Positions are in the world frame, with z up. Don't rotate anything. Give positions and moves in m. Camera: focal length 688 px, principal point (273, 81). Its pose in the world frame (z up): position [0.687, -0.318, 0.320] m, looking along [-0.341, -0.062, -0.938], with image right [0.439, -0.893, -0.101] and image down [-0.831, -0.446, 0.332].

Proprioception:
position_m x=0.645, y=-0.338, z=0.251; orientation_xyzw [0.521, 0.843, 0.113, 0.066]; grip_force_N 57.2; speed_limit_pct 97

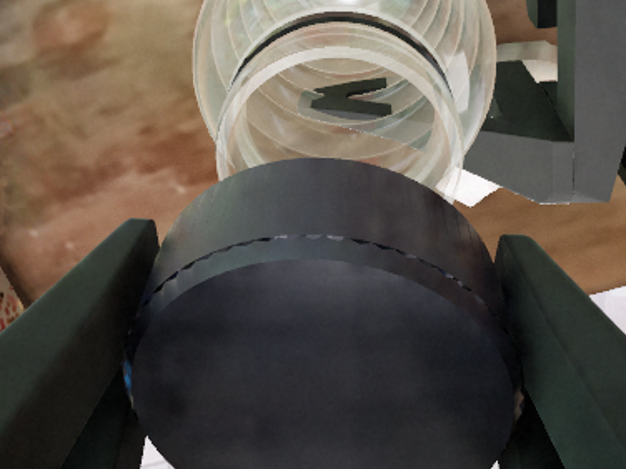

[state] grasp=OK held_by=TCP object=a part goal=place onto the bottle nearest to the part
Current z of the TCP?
0.251 m

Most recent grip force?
57.2 N

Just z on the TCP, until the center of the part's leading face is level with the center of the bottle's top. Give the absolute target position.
x=0.645, y=-0.338, z=0.223

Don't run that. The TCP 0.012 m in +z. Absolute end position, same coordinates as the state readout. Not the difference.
x=0.645, y=-0.338, z=0.263
